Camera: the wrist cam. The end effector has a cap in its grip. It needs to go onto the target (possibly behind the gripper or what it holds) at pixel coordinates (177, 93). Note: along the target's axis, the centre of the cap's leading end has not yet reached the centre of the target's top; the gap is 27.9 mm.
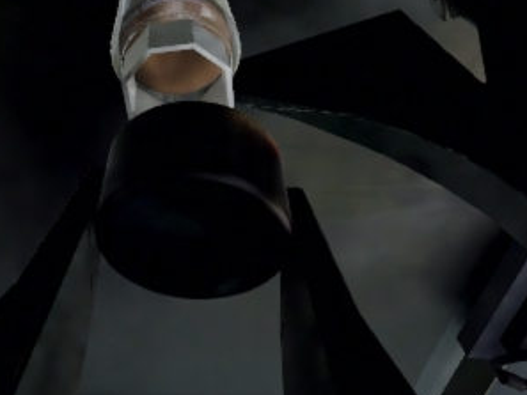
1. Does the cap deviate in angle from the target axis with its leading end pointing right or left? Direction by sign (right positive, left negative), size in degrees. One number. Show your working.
Leading end at (194, 166)
10 mm back along its center line: (193, 204)
If it were straight, that would be at (197, 200)
The difference has a component of 4.5 px left
At about 5.1 px/mm, that's 4.5 / 5.1 = 0.9 mm
Its back end leans asin(0.9 / 10) = 5° that way, so its leading end points right
So: 5
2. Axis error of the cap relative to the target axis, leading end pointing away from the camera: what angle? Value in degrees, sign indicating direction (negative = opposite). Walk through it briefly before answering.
If it were straight, the cap would be seen about 41° from end-on
It's seen about 47° from end-on
Its back end leans 47 - 41 = 6° farther from the camera, so its leading end points closer to the camera
So: -6
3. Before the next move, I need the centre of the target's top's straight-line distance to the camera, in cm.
12.7 cm
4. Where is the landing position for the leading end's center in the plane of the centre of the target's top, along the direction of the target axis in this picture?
(187, 96)
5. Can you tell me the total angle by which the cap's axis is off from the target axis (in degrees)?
8 degrees
